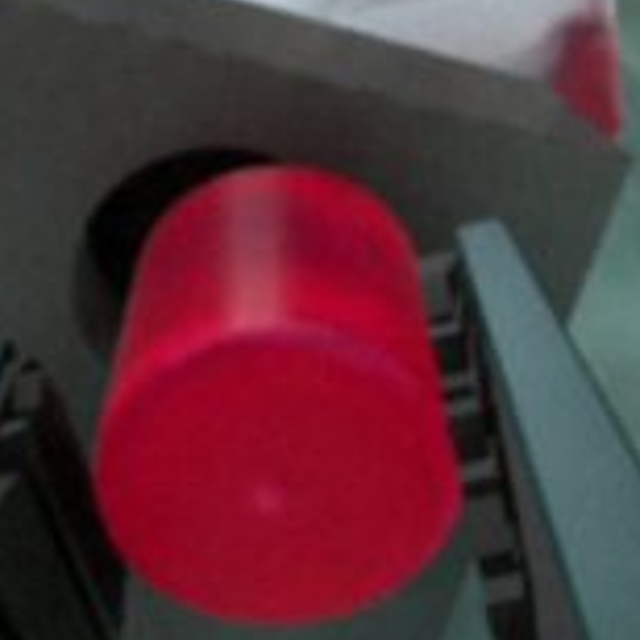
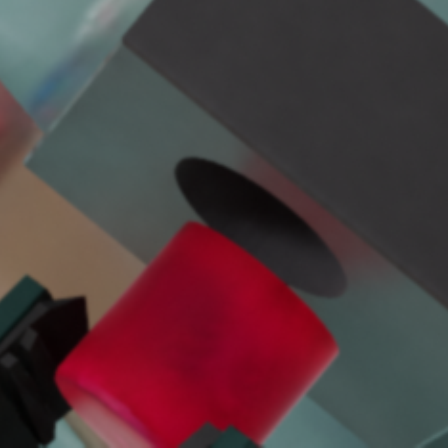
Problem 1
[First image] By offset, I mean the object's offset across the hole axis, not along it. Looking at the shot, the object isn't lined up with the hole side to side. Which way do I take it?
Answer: Left

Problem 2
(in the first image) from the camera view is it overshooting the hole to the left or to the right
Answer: to the right

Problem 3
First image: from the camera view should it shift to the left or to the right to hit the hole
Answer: to the left

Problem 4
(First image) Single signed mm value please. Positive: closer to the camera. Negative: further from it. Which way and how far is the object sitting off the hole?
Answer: 2.0

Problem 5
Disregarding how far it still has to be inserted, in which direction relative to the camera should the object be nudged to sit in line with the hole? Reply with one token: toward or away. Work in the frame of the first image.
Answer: away

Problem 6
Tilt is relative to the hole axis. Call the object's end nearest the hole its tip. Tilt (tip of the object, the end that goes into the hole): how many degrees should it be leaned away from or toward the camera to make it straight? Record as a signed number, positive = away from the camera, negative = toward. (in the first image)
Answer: 5°

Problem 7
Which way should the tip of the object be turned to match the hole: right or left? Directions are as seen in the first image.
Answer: Left

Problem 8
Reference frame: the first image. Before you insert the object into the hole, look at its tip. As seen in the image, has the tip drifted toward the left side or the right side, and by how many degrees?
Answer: The right side, 5 degrees

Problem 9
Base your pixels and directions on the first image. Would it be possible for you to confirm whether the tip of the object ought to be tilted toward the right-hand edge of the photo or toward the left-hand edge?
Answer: It ought to be tilted toward the left-hand edge.
